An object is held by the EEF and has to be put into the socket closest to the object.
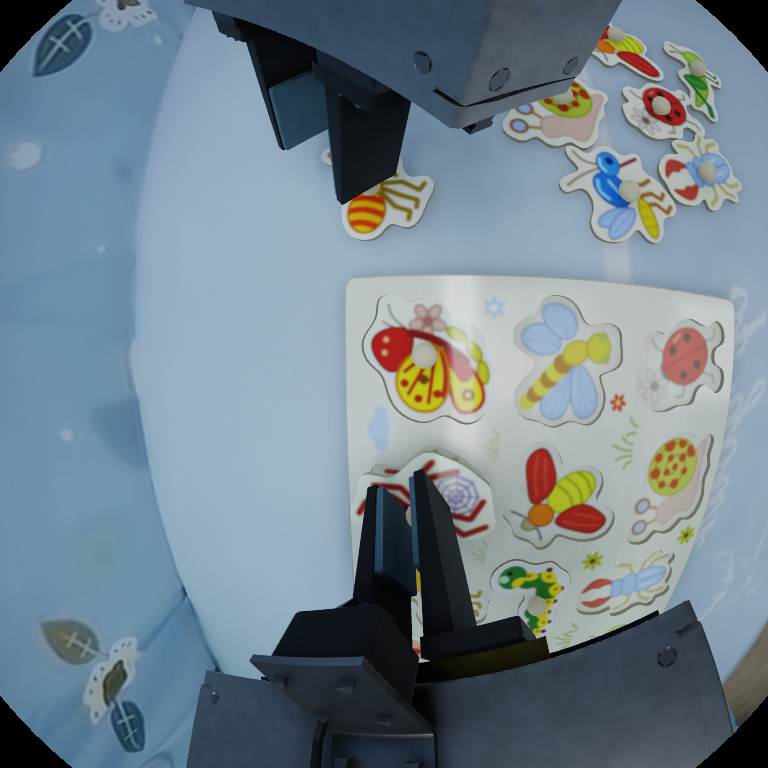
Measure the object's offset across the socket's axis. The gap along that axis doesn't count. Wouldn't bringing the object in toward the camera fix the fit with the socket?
No
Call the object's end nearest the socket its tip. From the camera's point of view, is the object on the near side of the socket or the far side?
The near side.
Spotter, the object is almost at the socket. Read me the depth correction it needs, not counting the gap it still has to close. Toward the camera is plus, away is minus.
-6.3 mm
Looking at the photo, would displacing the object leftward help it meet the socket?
Yes
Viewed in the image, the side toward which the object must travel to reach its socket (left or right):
Left
